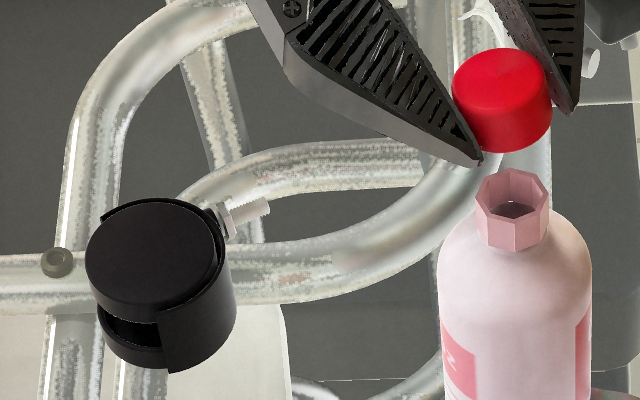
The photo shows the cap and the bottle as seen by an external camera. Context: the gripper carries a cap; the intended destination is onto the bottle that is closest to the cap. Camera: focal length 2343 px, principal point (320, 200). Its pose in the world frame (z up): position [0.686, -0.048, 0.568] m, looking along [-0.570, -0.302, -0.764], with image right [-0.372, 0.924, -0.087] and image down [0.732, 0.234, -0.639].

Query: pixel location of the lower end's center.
(506, 121)
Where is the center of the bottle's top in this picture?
(512, 195)
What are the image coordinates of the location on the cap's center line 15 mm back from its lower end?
(497, 79)
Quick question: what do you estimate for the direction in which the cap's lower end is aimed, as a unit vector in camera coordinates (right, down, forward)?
[0.20, 0.67, 0.72]
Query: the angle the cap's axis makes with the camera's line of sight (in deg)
45°
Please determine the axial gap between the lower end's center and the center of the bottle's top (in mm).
26.0 mm
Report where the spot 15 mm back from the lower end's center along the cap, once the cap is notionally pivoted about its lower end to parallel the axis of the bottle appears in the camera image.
(504, 80)
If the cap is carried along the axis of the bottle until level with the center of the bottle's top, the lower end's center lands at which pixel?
(508, 188)
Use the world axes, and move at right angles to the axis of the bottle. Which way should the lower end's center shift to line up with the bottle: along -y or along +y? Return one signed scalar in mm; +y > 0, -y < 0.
1.6
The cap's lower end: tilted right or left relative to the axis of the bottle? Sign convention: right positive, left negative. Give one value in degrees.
7
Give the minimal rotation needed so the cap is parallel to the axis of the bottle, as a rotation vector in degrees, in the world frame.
[-7, 0, 0]
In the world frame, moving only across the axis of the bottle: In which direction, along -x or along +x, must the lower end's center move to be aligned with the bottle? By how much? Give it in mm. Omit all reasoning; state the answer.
+x, 1.9 mm
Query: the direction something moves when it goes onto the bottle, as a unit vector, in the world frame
[0.00, 0.00, -1.00]
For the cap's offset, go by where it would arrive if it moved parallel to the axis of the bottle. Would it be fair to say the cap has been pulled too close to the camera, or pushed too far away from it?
pushed
